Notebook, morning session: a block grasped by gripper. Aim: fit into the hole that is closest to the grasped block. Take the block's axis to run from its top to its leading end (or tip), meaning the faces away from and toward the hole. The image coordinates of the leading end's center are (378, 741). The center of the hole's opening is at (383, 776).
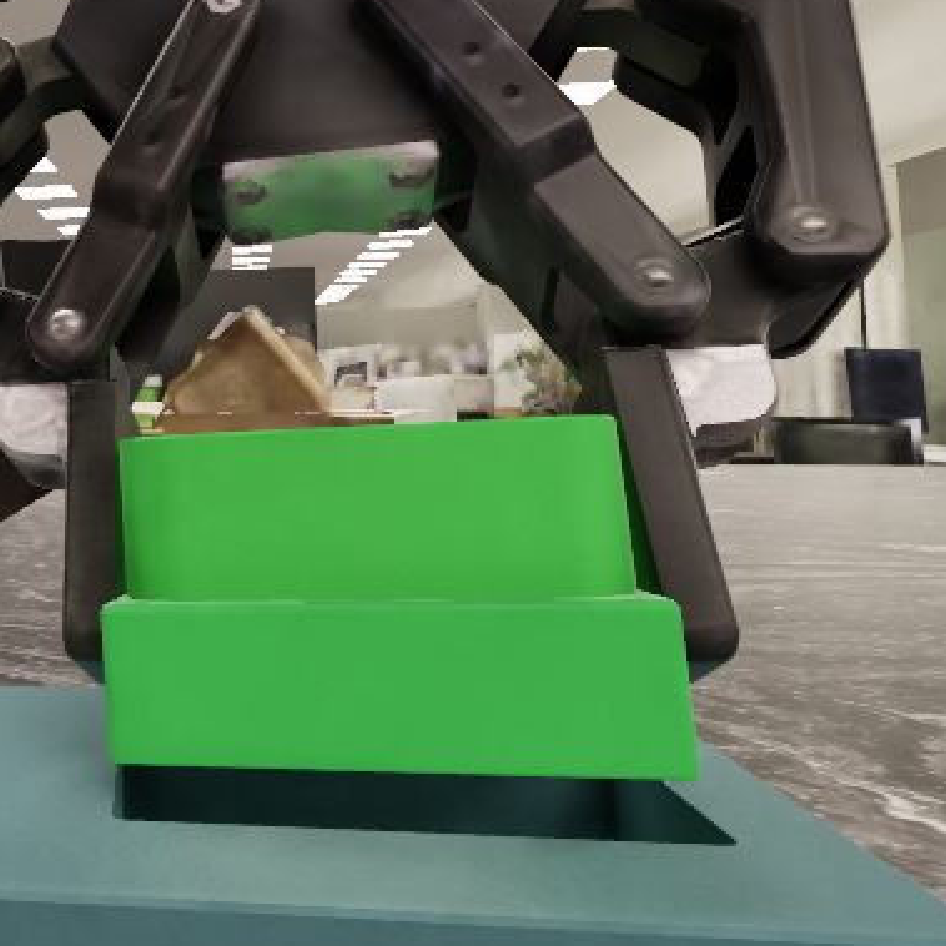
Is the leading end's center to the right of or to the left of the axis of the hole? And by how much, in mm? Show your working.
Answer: Leading end at (378, 741), hole at (383, 776)
Gap along the axis ≈ 4.9 mm
Pushed straight in, it lands at (380, 781)
Its miss has a component of 3.0 px to the left
Scale that way ≈ 8.46 px/mm
Offset = 3.0 / 8.46 = 0.4 mm
Answer: left, 0.4 mm
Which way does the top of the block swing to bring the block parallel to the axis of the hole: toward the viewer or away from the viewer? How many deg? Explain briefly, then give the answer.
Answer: If it were straight, the block would be seen about 73° from end-on
It's seen about 78° from end-on
Its top leans 78 - 73 = 5° away from the viewer, so its leading end points toward the viewer
Answer: toward, 5°
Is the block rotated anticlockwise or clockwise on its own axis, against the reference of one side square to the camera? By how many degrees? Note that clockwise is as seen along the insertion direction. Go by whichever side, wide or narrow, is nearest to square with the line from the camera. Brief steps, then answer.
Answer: Across its leading end, its midline runs from (128, 735) to (661, 747)
Square to the camera, that would run from (129, 733) to (663, 749)
So it's rolled about 2° anticlockwise
Answer: anticlockwise, 2°
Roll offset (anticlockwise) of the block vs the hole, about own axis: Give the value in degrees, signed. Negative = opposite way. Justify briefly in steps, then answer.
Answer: Across its leading end, its midline runs from (128, 735) to (661, 747)
Matched to the hole, that would run from (125, 742) to (648, 739)
So it's rolled about 8° clockwise
Answer: -8
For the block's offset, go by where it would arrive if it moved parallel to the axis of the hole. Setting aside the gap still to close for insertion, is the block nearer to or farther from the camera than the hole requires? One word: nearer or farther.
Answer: nearer
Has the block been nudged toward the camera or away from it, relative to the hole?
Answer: Toward it
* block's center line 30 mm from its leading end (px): (356, 498)
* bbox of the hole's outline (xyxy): [111, 725, 743, 846]
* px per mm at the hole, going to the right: 8.4
